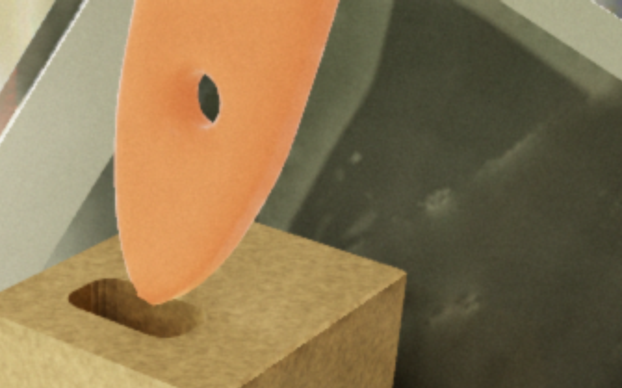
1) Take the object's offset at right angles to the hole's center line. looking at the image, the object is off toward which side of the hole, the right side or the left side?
the right side
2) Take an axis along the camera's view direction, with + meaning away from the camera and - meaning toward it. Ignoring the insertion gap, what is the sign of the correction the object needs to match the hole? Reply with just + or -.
+
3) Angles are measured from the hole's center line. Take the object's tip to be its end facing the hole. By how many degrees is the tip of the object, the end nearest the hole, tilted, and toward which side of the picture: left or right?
12° to the left
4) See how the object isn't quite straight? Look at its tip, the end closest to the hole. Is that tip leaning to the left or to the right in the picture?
Left
